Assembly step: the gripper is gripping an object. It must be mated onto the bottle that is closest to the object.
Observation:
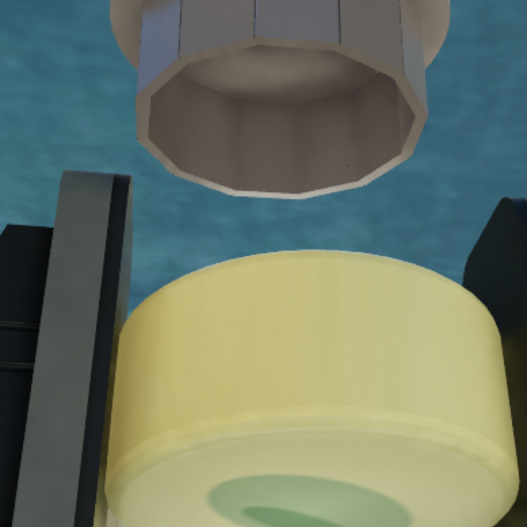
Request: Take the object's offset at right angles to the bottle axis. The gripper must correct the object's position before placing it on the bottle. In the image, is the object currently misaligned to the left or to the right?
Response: To the right
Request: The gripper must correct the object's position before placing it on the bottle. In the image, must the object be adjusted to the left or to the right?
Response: To the left
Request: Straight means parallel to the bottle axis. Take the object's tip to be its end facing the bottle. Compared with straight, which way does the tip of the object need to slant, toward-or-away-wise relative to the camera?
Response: Toward the camera
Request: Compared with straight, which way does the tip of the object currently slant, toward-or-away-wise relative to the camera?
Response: Away from the camera
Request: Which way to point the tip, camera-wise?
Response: Toward the camera.
